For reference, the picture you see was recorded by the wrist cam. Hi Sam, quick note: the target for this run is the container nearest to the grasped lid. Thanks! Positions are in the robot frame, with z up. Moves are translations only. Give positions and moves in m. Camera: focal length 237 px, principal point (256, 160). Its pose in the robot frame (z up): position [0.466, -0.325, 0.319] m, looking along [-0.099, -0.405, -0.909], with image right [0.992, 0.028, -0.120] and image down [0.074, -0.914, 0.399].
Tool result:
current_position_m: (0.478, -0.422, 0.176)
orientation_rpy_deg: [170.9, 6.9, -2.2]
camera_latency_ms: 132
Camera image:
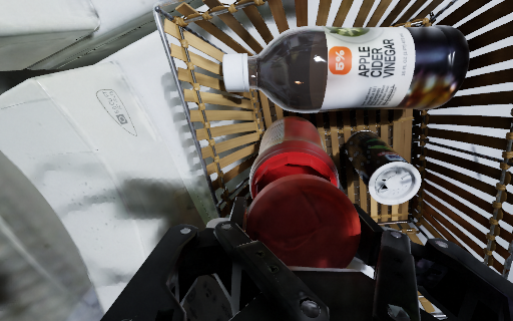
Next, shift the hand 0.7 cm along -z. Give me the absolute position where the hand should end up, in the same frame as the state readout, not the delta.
(0.478, -0.422, 0.169)

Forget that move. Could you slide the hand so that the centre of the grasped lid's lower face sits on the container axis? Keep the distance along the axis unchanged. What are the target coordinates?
(0.475, -0.420, 0.176)
